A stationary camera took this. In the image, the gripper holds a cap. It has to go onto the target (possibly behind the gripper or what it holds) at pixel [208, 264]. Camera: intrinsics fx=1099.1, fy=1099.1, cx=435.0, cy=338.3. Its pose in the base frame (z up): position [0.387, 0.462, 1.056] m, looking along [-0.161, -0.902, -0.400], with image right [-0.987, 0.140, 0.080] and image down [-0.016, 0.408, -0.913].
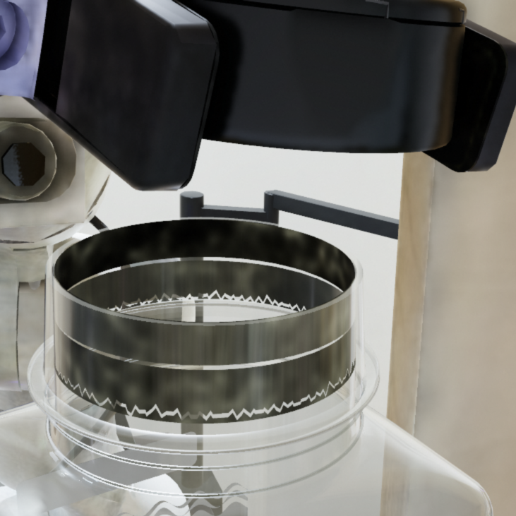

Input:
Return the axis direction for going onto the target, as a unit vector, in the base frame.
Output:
[0.00, 0.00, -1.00]
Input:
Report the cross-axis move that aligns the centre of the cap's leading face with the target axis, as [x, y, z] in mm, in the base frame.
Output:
[9.4, 2.0, 0.0]
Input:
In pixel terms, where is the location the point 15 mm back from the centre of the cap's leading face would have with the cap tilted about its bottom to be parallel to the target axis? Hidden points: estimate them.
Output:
[274, 18]
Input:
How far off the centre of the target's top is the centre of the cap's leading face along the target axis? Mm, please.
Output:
22.8 mm
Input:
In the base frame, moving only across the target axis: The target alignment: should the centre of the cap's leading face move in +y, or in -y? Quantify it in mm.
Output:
+y, 2.0 mm
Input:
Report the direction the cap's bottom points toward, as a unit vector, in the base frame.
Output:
[0.05, 0.09, -0.99]
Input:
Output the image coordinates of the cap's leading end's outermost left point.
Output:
[84, 101]
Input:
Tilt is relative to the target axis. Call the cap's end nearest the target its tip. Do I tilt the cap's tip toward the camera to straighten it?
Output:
No.
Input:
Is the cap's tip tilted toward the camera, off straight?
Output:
Yes.
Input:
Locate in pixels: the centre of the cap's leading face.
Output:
[272, 120]
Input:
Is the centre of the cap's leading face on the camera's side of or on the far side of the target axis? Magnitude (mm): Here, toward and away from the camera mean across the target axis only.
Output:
far side, 1.8 mm
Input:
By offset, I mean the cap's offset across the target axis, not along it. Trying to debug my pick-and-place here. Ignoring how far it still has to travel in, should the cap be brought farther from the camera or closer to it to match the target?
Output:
Closer
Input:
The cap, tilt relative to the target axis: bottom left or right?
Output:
left
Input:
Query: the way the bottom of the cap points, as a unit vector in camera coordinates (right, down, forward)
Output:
[-0.12, 0.95, 0.30]
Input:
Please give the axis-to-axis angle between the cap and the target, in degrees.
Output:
6 degrees
